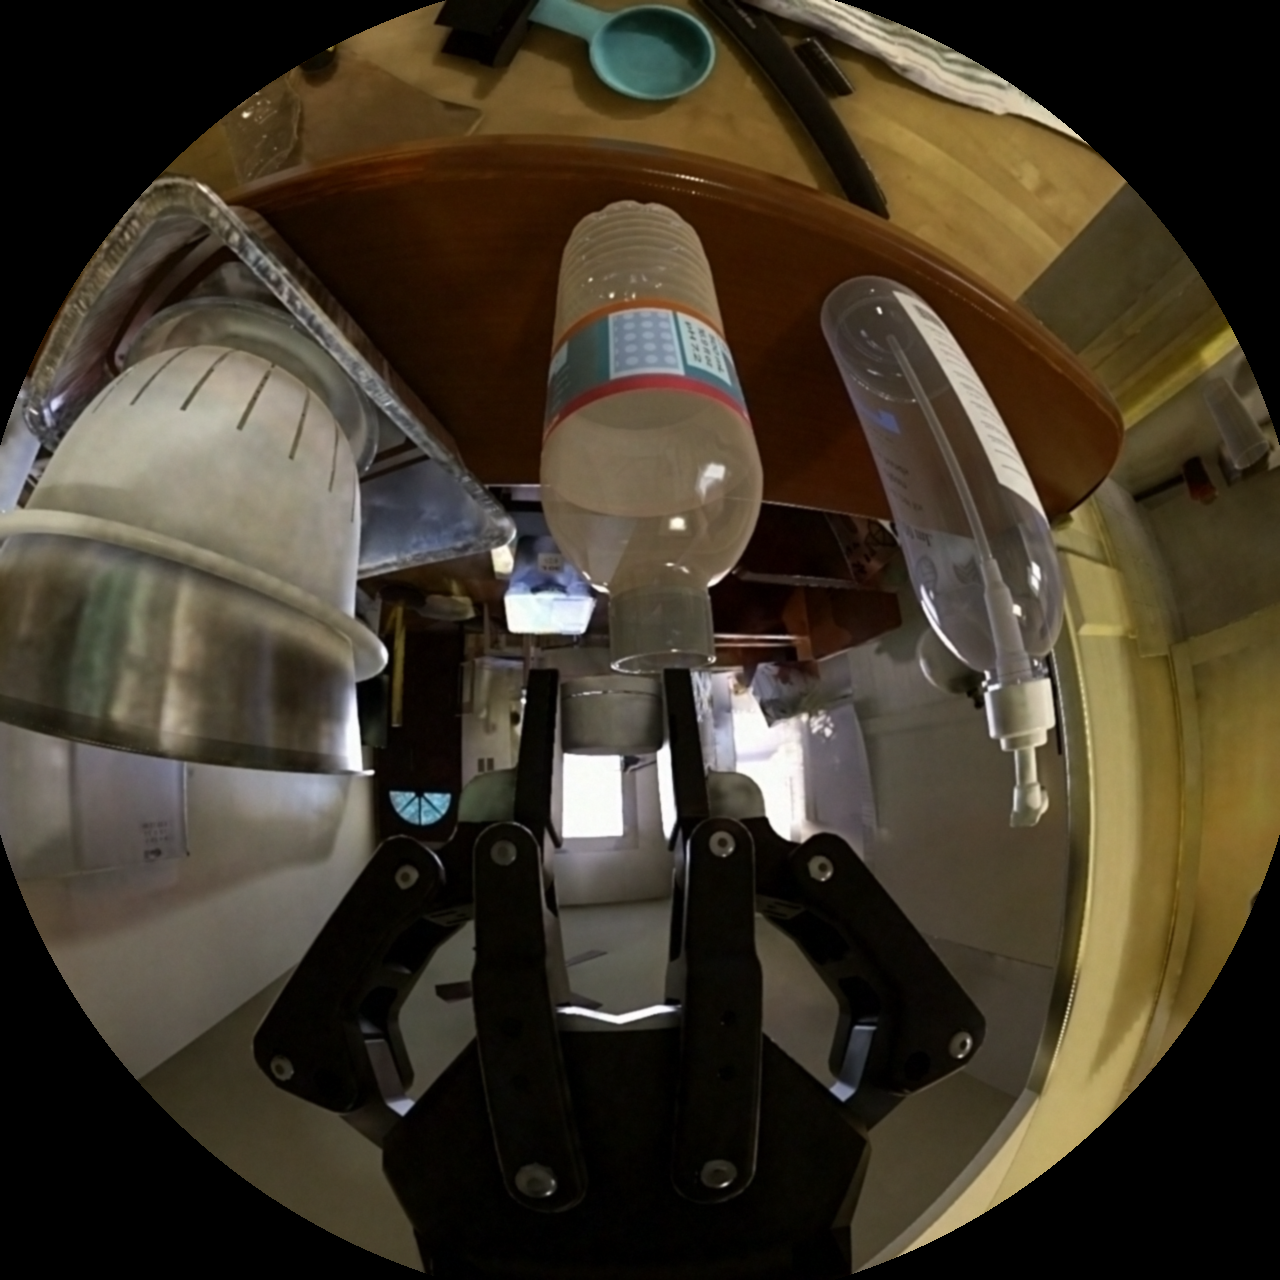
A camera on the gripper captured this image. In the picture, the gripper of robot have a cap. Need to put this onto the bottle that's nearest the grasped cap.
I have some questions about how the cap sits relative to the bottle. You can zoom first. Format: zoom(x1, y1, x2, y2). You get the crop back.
zoom(400, 550, 760, 910)
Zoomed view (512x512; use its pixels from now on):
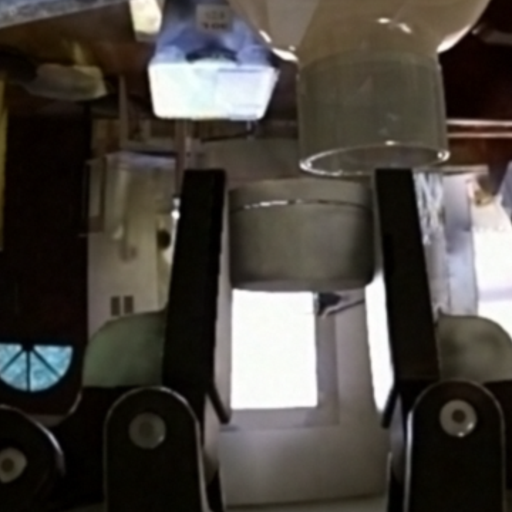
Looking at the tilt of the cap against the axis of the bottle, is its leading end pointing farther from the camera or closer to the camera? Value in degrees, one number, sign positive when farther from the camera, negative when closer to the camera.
5
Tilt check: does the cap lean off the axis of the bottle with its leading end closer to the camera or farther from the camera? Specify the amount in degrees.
farther, 5 deg
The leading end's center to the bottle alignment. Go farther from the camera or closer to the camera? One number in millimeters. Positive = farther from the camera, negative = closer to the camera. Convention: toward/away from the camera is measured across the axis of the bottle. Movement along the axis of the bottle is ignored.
1.1
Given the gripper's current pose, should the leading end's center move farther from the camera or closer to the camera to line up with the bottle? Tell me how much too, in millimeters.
farther, 1.1 mm
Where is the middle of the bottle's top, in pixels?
[374, 161]
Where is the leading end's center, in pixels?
[298, 198]
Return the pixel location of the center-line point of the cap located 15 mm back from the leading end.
[301, 285]
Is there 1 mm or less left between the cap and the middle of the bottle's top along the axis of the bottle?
no
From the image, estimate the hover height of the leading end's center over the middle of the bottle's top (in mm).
5.9 mm
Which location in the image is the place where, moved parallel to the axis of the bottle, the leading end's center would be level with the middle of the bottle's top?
[297, 164]
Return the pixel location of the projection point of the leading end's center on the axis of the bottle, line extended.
[376, 195]
